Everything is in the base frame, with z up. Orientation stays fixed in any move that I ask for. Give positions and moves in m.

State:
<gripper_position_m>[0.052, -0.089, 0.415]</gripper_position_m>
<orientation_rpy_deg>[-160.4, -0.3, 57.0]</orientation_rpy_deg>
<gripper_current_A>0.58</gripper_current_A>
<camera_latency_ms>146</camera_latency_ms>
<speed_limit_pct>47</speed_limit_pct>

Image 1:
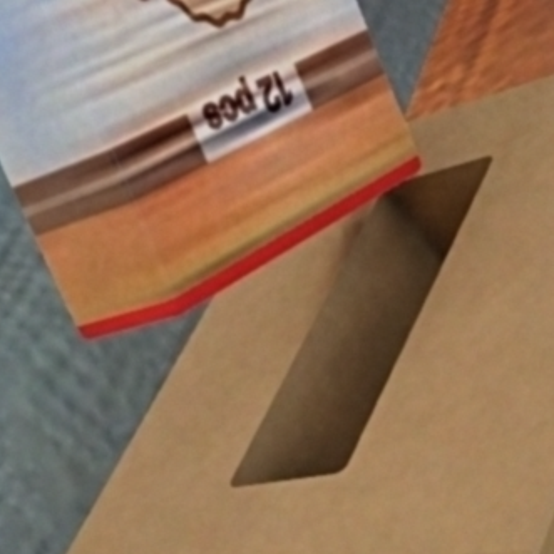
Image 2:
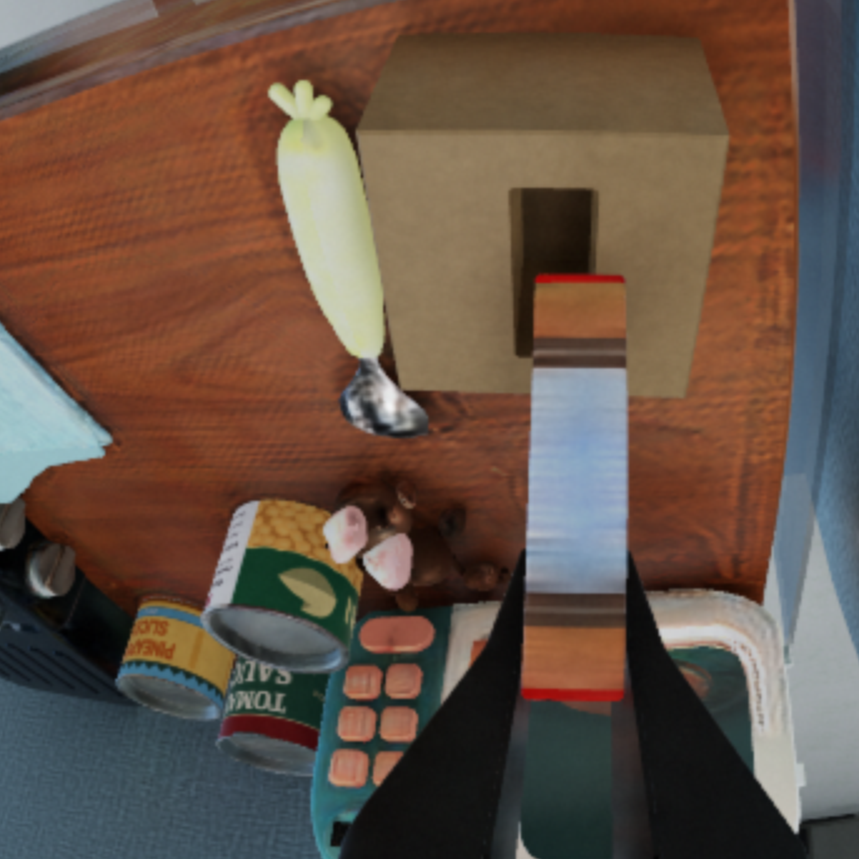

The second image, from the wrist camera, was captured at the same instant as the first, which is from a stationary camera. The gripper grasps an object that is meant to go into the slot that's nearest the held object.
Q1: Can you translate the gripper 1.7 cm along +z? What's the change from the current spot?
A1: [0.000, 0.000, 0.017]

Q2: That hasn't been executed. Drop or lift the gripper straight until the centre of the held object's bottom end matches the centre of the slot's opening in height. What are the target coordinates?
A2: [0.052, -0.089, 0.402]

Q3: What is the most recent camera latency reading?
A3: 146 ms
